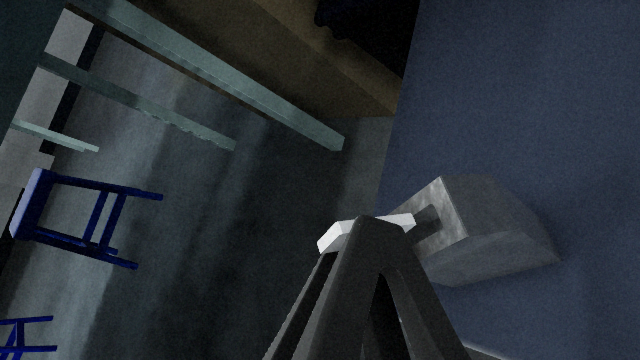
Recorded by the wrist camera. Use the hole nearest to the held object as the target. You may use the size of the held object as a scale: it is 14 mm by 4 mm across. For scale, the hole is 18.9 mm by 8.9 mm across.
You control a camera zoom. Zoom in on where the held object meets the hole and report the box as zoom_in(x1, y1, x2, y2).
zoom_in(260, 100, 460, 300)
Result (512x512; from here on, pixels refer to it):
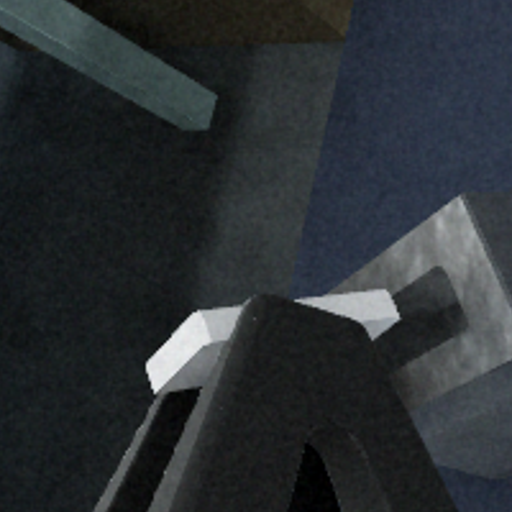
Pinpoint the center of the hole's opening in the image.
[408, 323]
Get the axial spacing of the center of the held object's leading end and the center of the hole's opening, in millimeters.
9.1
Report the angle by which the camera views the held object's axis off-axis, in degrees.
48
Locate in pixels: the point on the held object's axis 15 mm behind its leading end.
[267, 340]
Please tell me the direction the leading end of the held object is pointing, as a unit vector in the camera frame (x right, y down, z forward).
[0.87, -0.04, 0.50]
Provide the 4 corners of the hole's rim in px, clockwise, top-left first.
[355, 320], [442, 261], [470, 327], [377, 380]
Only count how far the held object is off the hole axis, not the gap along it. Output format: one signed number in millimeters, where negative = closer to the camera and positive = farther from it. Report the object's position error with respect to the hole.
-1.8
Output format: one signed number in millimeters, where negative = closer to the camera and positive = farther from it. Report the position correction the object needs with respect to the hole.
1.8
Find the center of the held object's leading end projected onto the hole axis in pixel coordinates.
[355, 330]
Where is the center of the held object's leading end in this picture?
[364, 327]
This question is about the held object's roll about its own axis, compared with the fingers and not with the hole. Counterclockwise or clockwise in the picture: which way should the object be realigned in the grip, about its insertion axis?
clockwise
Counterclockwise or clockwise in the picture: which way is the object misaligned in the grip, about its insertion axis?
counterclockwise
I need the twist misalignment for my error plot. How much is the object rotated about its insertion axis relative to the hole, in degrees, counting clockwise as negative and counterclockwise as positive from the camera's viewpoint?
4°
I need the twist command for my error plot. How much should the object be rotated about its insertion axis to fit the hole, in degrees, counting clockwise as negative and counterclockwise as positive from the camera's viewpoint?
-4°
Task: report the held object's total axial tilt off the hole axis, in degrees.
1
